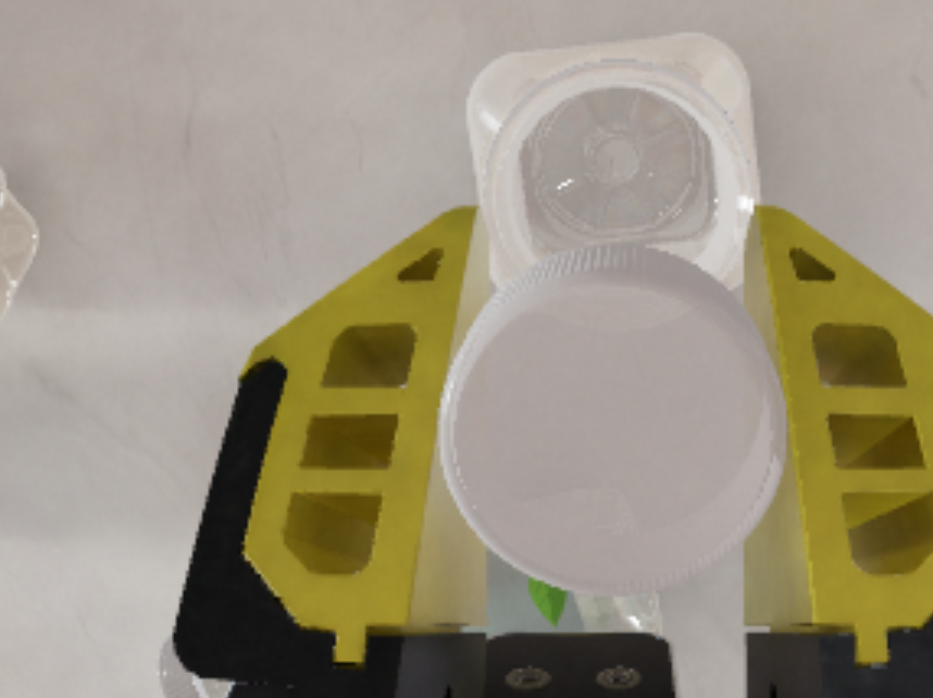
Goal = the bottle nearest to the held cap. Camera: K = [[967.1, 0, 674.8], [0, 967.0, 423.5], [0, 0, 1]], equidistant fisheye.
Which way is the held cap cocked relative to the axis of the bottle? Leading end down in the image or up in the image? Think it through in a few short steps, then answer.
Leading end at (614, 401)
10 mm back along its center line: (613, 429)
If it were straight, that would be at (614, 425)
The difference has a component of 3.5 px down in the image
At about 8.18 px/mm, that's 3.5 / 8.18 = 0.4 mm
Its back end leans asin(0.4 / 10) = 2° that way, so its leading end points up in the image
So: Up
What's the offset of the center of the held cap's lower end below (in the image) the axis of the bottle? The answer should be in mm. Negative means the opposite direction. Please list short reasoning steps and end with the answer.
Leading end at (614, 401), bottle at (617, 202)
Gap along the axis ≈ 12.1 mm
Pushed straight on, it lands at (614, 376)
Its miss has a component of 174.5 px down in the image
Scale that way ≈ 7.27 px/mm
Offset = 174.5 / 7.27 = 24.0 mm
So: 24.0
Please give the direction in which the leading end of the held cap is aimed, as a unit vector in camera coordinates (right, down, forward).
[-0.05, -0.35, 0.94]
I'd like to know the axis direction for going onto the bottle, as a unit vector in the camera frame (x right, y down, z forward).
[-0.06, -0.31, 0.95]
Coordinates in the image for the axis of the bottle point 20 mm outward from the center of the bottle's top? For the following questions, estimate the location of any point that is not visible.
(618, 216)
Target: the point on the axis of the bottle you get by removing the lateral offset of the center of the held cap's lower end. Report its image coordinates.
(618, 210)
